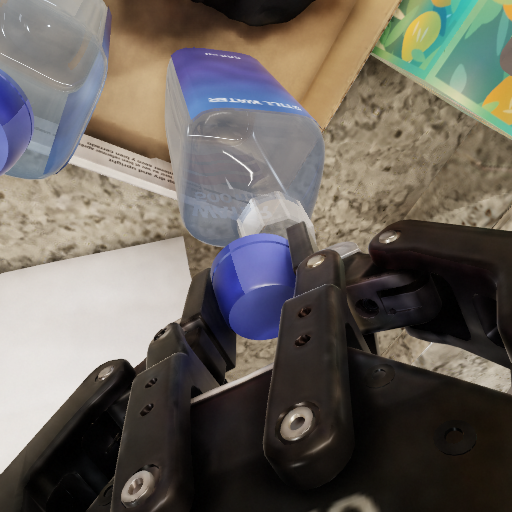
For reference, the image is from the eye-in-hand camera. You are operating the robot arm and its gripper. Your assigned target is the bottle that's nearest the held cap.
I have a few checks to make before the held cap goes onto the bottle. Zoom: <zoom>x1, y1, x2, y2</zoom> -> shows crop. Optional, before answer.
<zoom>140, 160, 330, 350</zoom>
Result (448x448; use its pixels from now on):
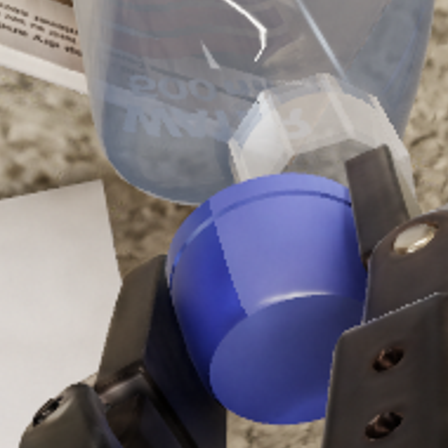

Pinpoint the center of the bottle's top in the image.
(334, 205)

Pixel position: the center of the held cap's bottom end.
(272, 254)

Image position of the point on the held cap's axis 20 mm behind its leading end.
(301, 354)

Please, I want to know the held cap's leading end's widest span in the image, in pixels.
216 px

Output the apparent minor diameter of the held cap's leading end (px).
156 px

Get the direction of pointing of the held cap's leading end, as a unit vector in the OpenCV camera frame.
[-0.19, -0.64, 0.74]

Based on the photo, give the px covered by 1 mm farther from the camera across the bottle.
5.3

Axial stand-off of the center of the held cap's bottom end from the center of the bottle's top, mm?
3.3 mm

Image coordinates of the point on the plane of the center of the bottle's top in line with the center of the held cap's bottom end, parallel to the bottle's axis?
(268, 241)

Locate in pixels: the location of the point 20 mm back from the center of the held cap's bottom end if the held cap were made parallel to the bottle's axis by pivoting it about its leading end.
(303, 346)

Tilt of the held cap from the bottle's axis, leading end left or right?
Right

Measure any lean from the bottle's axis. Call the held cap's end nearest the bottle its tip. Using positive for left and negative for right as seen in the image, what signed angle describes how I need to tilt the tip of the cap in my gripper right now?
2°

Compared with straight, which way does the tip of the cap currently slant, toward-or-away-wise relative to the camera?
Toward the camera

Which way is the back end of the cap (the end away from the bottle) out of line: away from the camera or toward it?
Away from the camera

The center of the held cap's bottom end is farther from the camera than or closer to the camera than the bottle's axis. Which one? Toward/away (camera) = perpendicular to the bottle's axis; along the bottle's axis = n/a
Farther

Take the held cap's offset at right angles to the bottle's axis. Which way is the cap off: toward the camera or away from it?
Away from the camera, 1.8 mm.
